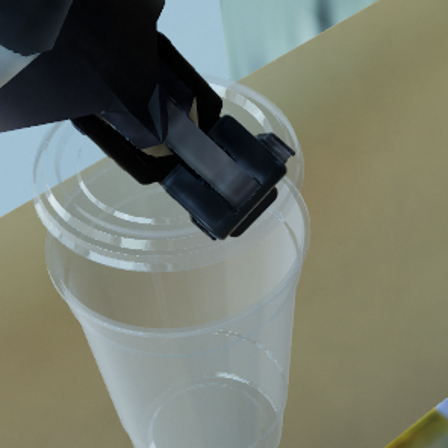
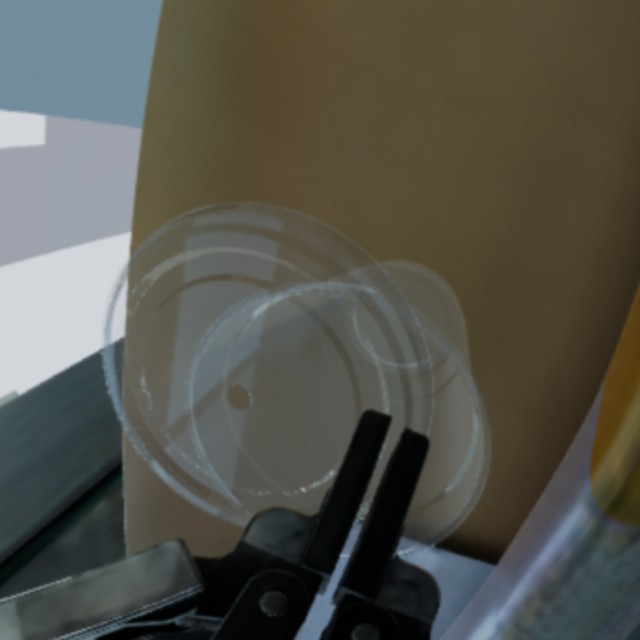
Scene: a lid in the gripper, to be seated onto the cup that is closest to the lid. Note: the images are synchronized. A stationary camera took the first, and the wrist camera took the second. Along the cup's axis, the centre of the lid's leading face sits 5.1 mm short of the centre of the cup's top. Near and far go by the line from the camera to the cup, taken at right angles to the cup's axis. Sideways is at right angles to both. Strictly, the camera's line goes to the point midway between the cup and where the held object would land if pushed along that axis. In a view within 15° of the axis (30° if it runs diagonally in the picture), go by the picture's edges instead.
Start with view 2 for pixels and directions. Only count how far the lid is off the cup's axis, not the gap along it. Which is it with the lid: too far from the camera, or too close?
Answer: Too close to the camera, 3.7 mm.
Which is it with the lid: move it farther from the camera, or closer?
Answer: Move it farther from the camera, 3.7 mm.
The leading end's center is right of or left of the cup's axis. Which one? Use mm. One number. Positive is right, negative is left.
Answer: -25.4
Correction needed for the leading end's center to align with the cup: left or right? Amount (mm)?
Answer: right, 25.4 mm
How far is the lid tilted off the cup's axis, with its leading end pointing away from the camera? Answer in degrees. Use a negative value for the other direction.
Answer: +2
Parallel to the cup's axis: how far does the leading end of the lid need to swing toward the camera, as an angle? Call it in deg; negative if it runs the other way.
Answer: +2
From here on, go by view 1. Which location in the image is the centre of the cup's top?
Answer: [177, 233]
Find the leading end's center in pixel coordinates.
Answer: [167, 171]
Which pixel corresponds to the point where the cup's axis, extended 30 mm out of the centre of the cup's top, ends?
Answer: [167, 169]
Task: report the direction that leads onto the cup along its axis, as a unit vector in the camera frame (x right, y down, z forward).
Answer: [0.09, 0.72, 0.68]
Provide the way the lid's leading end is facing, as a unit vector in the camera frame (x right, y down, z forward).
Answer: [0.06, 0.72, 0.69]
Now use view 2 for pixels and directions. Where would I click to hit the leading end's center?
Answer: [251, 384]
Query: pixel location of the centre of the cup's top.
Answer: [324, 443]
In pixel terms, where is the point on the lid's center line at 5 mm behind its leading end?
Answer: [243, 392]
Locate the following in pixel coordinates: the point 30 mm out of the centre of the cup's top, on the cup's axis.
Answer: [280, 509]
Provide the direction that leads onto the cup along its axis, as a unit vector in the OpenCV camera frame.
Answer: [0.39, -0.33, 0.86]
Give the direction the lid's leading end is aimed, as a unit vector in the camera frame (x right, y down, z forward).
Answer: [0.36, -0.33, 0.87]
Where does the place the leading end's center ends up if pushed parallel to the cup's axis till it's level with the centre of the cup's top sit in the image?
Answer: [260, 376]
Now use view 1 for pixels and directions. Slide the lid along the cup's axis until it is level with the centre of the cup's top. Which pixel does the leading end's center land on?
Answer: [169, 182]
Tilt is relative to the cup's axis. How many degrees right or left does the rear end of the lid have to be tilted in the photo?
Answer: 2° left.
